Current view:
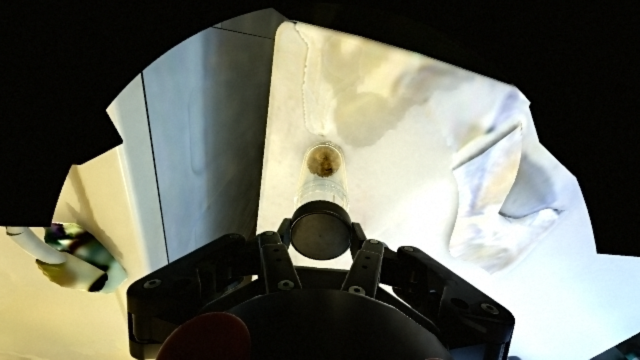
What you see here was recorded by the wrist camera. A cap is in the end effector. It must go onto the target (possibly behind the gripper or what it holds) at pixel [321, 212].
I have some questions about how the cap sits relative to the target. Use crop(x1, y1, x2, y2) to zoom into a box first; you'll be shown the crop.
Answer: crop(240, 170, 360, 290)
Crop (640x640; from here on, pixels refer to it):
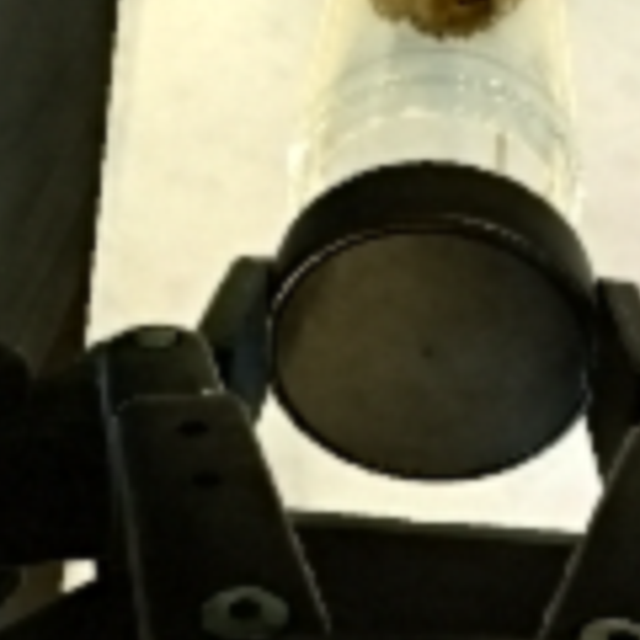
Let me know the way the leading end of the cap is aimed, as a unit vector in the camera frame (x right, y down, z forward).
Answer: [0.04, -0.45, 0.89]
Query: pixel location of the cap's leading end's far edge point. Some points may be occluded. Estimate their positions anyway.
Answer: (423, 420)
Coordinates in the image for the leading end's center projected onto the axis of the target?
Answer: (431, 238)
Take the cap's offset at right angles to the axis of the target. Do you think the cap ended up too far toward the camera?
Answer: No
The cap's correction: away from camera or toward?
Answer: Toward the camera.
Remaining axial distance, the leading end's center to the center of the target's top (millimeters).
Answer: 2.6 mm
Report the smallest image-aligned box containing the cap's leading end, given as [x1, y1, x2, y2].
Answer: [271, 160, 595, 418]
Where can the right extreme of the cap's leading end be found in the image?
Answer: (595, 310)
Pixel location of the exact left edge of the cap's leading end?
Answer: (271, 284)
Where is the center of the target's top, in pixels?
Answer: (432, 228)
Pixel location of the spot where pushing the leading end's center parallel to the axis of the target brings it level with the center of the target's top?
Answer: (433, 286)
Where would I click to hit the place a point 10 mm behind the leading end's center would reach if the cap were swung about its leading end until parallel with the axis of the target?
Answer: (429, 342)
